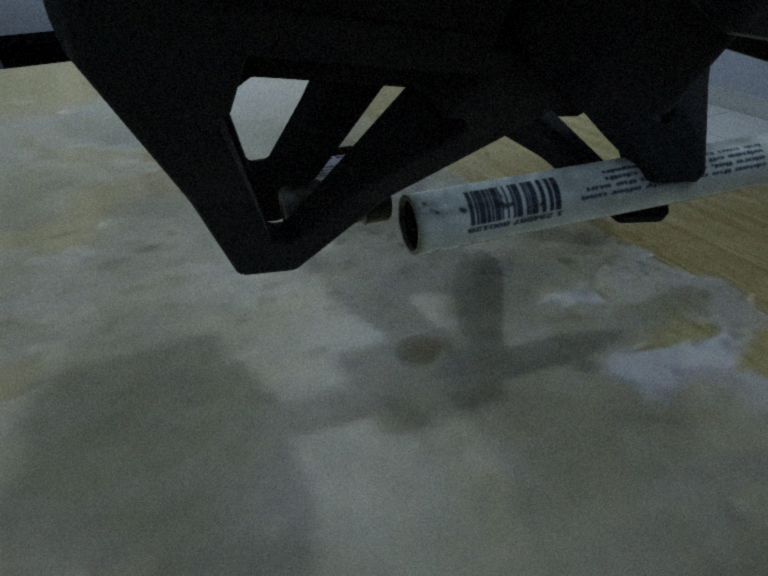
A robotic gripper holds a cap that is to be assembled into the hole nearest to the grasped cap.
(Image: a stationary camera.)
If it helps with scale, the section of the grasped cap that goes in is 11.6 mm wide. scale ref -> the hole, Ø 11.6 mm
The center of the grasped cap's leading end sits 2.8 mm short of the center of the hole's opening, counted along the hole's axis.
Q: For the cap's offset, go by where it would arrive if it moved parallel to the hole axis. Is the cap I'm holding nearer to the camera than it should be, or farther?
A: It's farther than it should be.

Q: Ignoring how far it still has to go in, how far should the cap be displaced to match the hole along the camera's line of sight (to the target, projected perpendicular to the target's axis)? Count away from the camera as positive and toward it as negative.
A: -6 mm

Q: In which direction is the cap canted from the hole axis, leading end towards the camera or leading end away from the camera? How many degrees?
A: 0.4° away
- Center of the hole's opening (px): (408, 225)
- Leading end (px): (384, 196)
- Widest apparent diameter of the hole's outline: 51 px
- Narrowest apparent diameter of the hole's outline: 16 px
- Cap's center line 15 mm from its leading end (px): (324, 208)
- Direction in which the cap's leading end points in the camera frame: [0.94, -0.23, 0.25]
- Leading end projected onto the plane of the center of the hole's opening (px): (395, 194)
